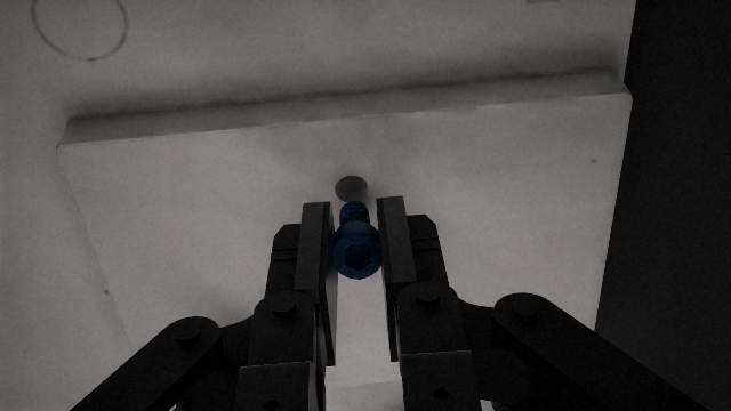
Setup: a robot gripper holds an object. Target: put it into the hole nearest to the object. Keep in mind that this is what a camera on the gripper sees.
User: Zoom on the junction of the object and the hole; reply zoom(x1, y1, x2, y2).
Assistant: zoom(250, 160, 450, 360)
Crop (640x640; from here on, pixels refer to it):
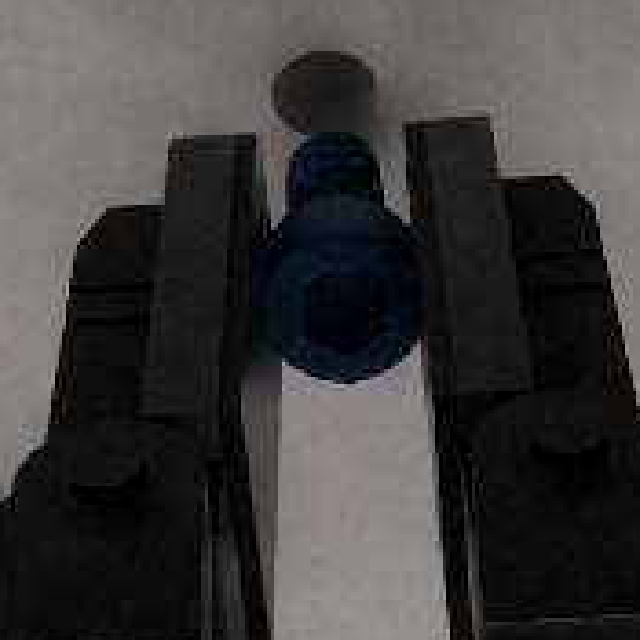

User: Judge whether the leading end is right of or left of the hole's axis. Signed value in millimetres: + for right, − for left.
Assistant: 0.1

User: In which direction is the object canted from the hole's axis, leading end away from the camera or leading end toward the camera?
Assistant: away

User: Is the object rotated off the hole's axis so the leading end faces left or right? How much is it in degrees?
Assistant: 0°

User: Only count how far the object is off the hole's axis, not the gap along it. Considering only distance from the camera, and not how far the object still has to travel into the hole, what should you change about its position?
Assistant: Move it closer to the camera

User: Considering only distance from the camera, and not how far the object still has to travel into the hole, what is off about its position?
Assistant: It is too far from the camera
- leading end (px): (332, 172)
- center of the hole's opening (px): (325, 95)
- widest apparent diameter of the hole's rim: 104 px
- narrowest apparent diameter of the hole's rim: 84 px
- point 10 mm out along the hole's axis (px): (331, 166)
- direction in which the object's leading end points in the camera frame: [-0.05, -0.36, 0.93]
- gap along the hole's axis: 3.4 mm
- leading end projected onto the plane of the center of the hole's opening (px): (330, 148)
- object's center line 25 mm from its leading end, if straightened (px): (349, 370)
